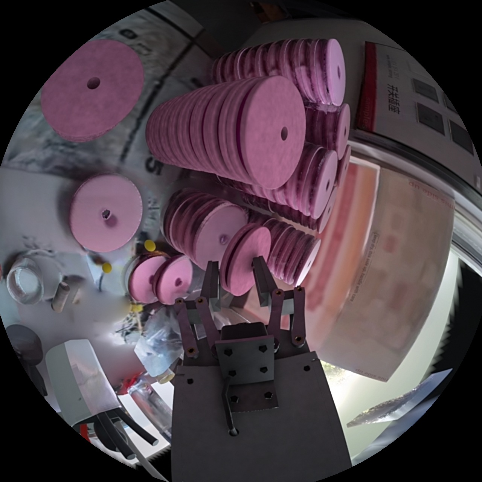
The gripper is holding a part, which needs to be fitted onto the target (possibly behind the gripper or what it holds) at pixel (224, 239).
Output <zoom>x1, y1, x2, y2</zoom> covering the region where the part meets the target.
<zoom>160, 160, 300, 300</zoom>
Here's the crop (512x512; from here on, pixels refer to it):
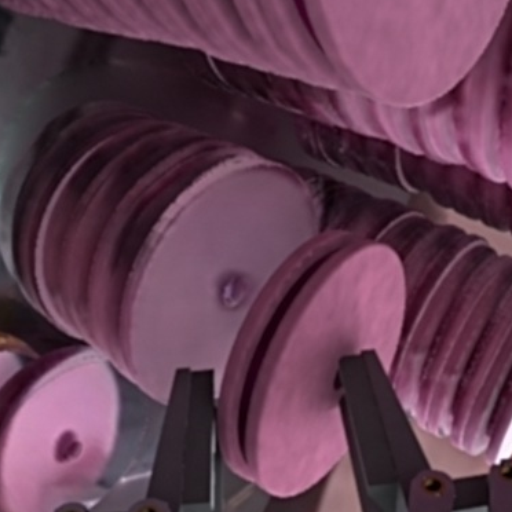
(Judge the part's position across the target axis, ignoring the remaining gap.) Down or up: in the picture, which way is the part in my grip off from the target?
down
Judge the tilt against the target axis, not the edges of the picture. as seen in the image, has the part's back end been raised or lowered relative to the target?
it's been raised.
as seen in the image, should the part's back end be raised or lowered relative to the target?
it should be lowered.
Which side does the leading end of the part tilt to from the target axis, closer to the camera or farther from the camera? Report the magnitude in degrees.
0.8° closer
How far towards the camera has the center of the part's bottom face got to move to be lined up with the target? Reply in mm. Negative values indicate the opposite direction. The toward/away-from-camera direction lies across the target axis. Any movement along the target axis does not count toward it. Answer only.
16.6
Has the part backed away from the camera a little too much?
Yes
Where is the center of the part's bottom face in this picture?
(302, 357)
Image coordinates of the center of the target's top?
(235, 291)
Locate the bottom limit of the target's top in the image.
(168, 406)
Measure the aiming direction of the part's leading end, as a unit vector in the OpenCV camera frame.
[-0.82, -0.33, 0.47]
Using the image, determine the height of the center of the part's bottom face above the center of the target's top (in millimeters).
24.8
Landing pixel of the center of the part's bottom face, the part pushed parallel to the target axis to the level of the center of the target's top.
(247, 324)
